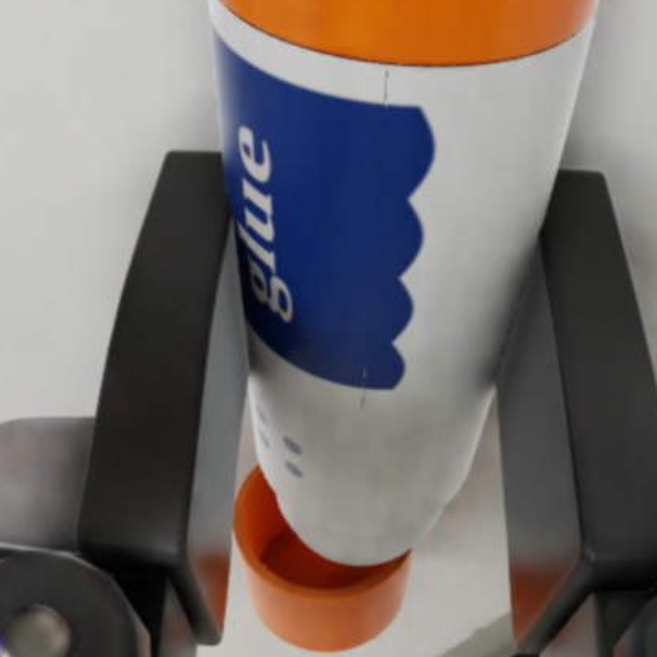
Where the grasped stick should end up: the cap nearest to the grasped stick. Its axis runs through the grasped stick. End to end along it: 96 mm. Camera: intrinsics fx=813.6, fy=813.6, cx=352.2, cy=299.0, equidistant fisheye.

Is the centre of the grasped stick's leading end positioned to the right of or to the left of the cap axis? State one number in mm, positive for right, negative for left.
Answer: +5

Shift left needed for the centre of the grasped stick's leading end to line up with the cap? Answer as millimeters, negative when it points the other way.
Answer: +5

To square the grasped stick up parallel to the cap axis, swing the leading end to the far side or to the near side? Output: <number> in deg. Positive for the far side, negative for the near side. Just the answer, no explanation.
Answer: -4.0

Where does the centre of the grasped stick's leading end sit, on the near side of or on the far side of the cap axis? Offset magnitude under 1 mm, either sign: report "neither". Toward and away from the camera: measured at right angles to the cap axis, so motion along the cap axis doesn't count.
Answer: neither

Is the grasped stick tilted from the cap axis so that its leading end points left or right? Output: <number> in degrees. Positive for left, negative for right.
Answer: +0.9

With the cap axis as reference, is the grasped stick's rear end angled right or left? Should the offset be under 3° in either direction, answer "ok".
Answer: ok
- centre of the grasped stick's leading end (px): (359, 497)
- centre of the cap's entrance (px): (325, 513)
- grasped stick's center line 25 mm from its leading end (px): (368, 401)
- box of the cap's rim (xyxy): [241, 445, 408, 589]
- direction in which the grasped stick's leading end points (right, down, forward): [-0.03, 0.65, 0.76]
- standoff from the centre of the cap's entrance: 5 mm
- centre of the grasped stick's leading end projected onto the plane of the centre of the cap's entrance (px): (358, 512)
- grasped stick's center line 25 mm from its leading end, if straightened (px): (364, 389)
